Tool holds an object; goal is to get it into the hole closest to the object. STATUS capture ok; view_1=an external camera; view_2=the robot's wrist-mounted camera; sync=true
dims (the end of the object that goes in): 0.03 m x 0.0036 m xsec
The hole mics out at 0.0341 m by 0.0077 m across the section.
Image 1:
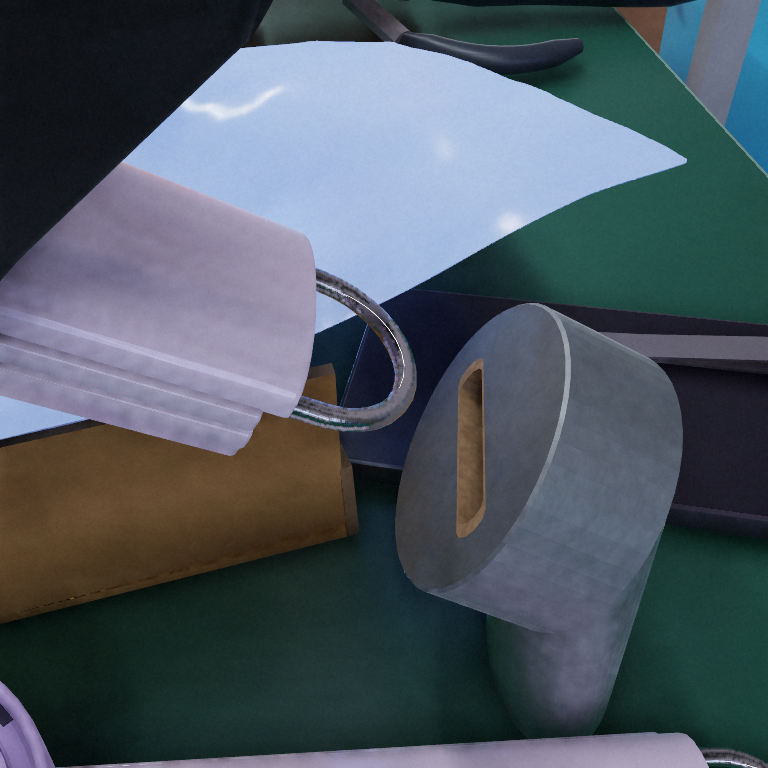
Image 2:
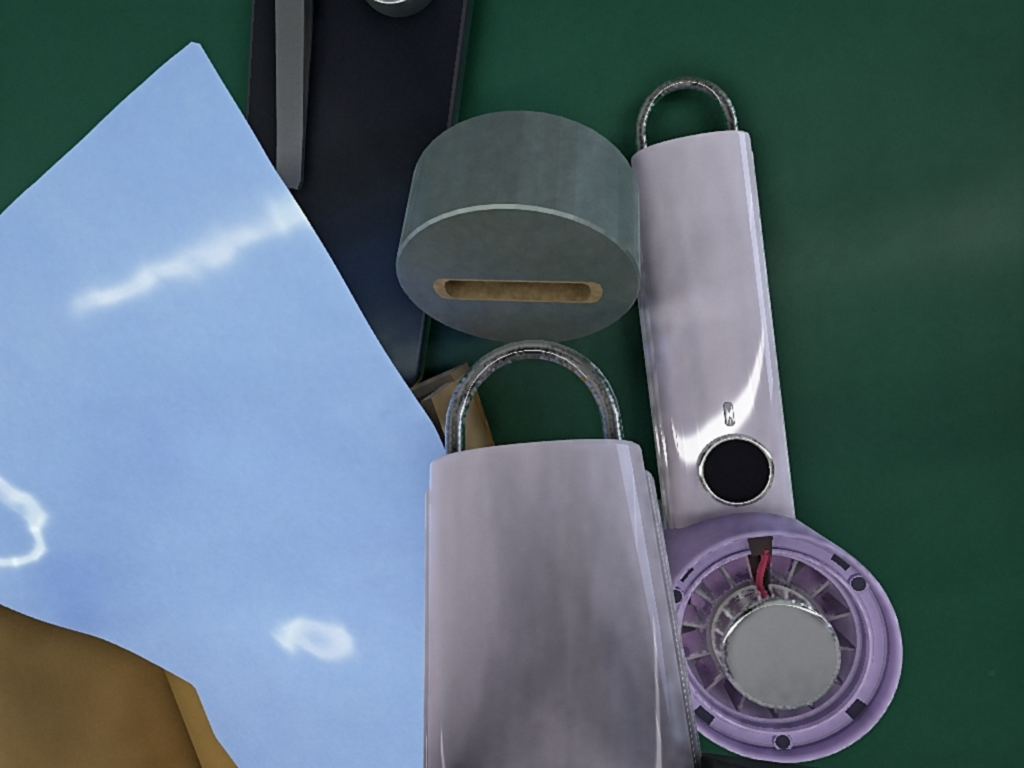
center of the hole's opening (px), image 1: [470, 441]
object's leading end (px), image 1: [414, 374]
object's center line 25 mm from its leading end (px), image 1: [273, 327]
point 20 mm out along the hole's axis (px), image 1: [374, 400]
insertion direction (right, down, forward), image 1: [0.87, 0.38, 0.32]
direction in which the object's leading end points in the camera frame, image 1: [0.86, 0.28, 0.42]
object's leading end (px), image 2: [525, 341]
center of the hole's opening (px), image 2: [516, 291]
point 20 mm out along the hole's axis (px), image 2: [509, 369]
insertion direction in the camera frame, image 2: [0.08, -0.93, 0.36]
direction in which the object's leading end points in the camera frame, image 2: [-0.06, -0.92, 0.39]
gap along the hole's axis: 19.6 mm
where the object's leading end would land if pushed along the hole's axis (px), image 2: [531, 256]
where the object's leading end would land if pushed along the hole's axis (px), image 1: [514, 419]

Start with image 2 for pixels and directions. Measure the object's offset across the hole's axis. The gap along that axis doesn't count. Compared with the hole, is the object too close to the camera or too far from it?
Too close

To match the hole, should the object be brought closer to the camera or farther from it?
Farther

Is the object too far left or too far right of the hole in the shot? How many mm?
Right, 2.6 mm

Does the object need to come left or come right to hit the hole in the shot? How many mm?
Left, 2.6 mm

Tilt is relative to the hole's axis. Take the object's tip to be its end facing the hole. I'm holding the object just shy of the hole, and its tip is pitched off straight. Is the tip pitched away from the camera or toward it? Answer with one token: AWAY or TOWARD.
AWAY

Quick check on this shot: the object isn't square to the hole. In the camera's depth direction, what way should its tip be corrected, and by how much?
Toward the camera, 2°

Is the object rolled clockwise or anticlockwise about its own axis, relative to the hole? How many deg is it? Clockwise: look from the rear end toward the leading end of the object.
anticlockwise, 1°

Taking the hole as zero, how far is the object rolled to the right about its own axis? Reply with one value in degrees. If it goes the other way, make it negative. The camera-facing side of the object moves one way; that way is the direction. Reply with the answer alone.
-1

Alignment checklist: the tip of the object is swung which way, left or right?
left

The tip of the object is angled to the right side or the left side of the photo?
It is angled to the left side.

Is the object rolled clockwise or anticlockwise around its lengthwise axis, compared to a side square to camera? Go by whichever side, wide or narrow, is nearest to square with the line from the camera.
anticlockwise
